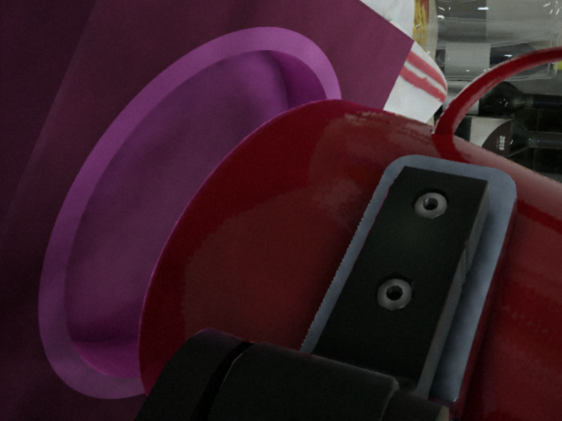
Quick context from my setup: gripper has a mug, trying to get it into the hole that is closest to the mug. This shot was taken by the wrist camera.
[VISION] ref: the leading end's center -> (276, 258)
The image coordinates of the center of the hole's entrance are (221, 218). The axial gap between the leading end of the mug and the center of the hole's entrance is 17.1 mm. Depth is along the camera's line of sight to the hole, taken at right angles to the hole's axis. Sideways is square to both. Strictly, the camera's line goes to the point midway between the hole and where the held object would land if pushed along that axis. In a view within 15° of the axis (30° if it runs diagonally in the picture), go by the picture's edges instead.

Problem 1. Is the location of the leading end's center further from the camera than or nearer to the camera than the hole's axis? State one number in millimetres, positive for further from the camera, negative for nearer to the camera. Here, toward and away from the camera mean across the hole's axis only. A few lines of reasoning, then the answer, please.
Leading end at (276, 258), hole at (221, 218)
Gap along the axis ≈ 17.1 mm
Pushed straight in, it lands at (222, 224)
Its miss has a component of 4.1 px further from the camera
Scale that way ≈ 2.3 px/mm
Offset = 4.1 / 2.3 = 1.8 mm
Answer: 1.8
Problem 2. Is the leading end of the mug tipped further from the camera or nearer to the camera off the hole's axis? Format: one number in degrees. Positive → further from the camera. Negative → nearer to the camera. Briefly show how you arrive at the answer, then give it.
Leading end at (276, 258)
50 mm back along its center line: (466, 377)
If it were straight, that would be at (468, 380)
The difference has a component of 2.6 px nearer to the camera
At about 0.85 px/mm, that's 2.6 / 0.85 = 3.1 mm
Its back end leans asin(3.1 / 50) = 4° that way, so its leading end points further from the camera
Answer: 4
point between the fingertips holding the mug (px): (467, 269)
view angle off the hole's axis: 57°
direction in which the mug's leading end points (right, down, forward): [-0.79, -0.37, 0.48]
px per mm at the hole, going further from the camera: 2.3
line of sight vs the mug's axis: 59°
